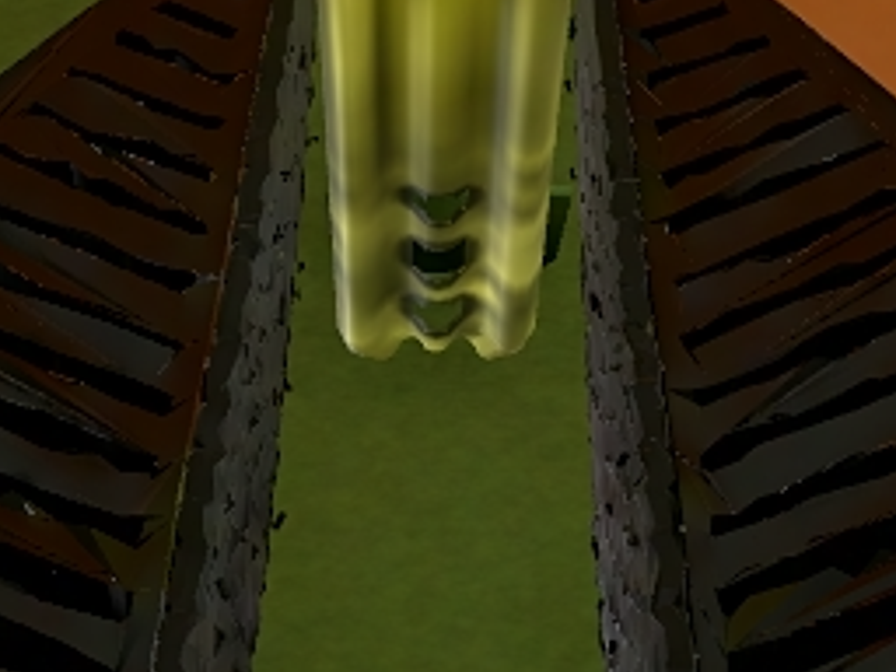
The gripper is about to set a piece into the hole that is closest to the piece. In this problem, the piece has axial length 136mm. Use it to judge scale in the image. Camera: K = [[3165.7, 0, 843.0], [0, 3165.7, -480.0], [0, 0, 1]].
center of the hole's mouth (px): [447, 228]
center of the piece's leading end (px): [436, 346]
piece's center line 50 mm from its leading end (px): [442, 74]
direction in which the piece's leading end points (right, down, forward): [-0.12, 0.53, 0.84]
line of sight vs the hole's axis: 24.3 degrees
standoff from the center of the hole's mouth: 8.7 mm
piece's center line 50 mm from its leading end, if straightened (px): [366, 9]
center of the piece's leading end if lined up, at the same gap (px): [438, 178]
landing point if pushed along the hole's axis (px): [445, 392]
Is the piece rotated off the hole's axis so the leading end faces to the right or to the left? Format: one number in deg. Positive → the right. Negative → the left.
-4.0
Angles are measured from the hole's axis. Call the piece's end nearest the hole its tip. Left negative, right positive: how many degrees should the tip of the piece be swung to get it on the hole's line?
4.0°
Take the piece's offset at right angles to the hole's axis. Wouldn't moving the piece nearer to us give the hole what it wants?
No
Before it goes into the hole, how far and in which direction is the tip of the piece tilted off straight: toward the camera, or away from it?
5.6° away from the camera
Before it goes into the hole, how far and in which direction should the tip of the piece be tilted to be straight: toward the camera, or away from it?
5.6° toward the camera
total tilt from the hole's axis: 6.9 degrees
